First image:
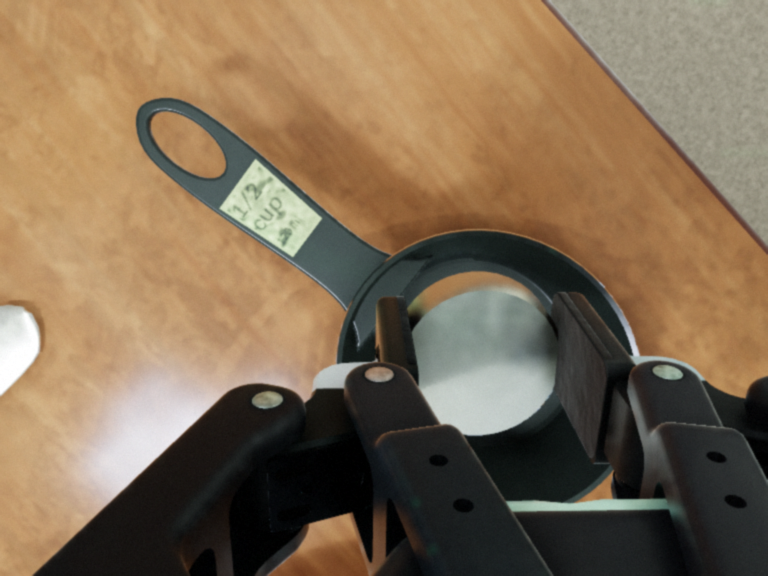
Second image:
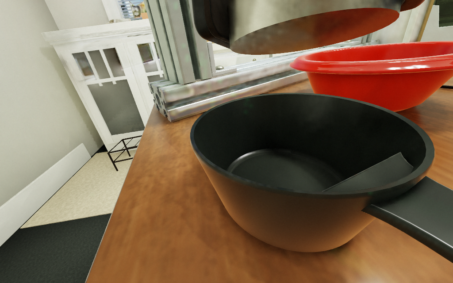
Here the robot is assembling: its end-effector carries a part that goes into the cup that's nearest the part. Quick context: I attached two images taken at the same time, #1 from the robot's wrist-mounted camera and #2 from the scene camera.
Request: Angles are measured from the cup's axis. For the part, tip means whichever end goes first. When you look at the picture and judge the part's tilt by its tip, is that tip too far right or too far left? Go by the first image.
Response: The tip is too far left.
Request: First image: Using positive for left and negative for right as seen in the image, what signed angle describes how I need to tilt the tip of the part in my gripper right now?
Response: -5°
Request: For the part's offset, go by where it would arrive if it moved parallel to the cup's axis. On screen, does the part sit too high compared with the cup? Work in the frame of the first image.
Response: Yes
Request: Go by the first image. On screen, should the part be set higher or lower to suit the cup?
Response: lower
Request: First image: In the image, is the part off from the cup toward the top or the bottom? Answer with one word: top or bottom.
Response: top
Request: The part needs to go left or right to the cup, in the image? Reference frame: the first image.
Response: Right
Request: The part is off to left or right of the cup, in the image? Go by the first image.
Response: Left
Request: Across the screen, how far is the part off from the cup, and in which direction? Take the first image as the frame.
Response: 7 mm to the left
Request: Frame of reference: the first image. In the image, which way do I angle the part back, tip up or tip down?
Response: Tip down
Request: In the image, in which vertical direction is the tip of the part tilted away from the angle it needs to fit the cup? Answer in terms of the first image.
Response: Up
